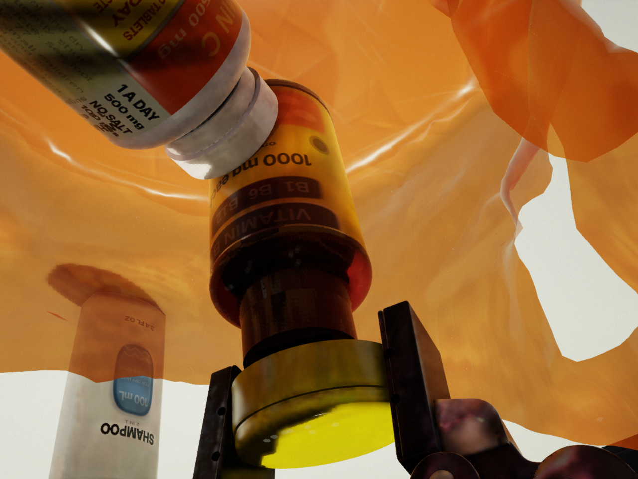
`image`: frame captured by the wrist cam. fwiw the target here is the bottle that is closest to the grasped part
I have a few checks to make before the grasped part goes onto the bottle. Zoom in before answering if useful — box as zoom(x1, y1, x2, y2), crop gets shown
zoom(160, 99, 540, 479)
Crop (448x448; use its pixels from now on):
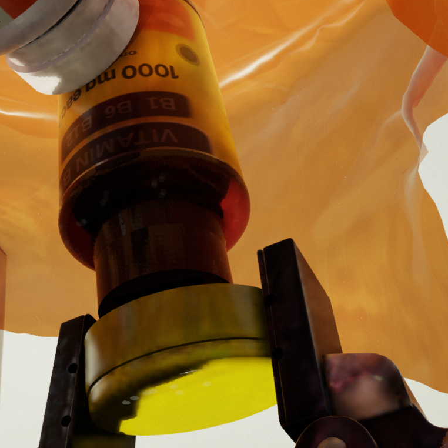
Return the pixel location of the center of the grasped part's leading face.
(185, 330)
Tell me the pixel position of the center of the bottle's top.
(167, 307)
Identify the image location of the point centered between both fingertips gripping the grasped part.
(192, 306)
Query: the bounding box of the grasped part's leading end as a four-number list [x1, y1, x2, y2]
[84, 283, 282, 367]
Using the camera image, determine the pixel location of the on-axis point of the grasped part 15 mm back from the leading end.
(198, 406)
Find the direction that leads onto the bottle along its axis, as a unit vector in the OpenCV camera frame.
[-0.14, -0.75, 0.65]
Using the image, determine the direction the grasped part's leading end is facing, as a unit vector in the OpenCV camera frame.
[-0.17, -0.79, 0.58]
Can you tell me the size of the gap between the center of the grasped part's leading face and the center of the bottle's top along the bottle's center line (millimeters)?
14.9 mm
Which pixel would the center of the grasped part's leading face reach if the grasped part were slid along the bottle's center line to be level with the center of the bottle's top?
(175, 266)
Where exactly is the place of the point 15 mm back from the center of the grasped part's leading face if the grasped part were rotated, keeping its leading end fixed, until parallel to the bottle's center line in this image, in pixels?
(196, 405)
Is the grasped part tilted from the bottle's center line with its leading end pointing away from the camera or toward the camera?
toward
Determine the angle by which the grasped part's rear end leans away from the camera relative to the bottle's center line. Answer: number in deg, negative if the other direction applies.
5
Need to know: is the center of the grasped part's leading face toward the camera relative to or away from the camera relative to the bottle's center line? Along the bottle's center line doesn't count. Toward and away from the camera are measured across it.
toward
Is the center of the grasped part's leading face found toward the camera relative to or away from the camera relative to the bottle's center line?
toward
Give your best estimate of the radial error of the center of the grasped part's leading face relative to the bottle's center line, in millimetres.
17.7 mm
